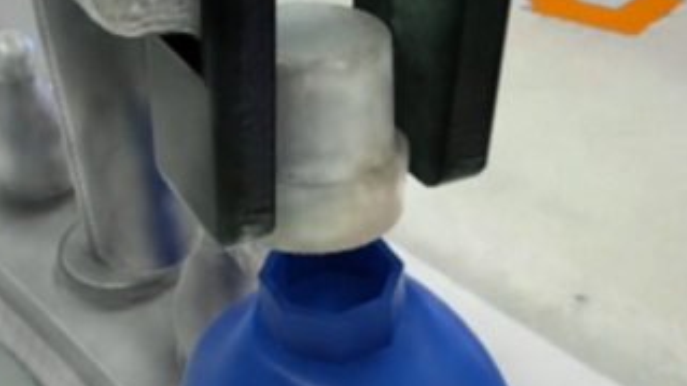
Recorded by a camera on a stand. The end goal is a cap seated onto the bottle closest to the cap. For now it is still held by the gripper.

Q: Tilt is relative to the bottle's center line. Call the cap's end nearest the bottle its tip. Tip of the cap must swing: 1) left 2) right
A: 2
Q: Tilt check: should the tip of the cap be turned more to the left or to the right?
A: right
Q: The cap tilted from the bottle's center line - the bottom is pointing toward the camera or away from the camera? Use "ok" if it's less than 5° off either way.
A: toward
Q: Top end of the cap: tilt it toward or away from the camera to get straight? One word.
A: toward
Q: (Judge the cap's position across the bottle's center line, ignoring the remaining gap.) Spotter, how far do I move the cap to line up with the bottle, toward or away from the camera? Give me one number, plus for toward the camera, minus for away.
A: -2.1 mm
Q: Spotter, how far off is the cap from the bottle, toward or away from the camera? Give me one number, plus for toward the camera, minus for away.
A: +2.1 mm
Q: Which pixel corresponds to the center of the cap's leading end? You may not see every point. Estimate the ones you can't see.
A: (305, 199)
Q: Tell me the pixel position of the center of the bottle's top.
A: (329, 268)
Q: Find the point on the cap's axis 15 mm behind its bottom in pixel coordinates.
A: (309, 94)
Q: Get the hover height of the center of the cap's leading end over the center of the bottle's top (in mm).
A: 13.9 mm
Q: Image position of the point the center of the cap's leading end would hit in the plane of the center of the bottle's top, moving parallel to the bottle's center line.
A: (312, 280)
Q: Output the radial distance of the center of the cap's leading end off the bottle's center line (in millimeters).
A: 3.2 mm
